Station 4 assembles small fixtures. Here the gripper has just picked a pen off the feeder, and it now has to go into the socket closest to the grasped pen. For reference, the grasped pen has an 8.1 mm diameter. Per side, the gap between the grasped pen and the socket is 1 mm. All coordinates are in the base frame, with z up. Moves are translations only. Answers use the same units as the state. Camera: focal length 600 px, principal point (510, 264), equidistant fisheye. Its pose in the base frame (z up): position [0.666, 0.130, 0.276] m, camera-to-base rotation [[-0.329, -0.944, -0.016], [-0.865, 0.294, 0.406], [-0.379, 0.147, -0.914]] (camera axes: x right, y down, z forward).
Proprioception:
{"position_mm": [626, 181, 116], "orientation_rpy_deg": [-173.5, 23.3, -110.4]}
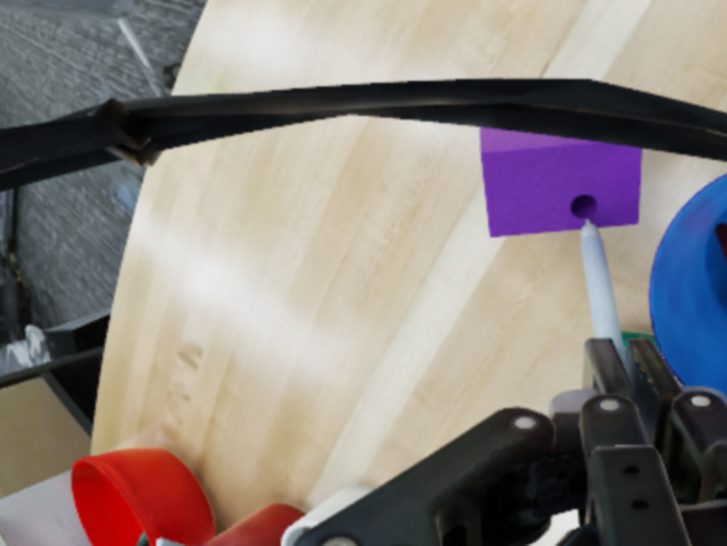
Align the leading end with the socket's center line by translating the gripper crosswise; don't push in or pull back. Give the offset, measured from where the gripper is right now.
[4, -1, 3]
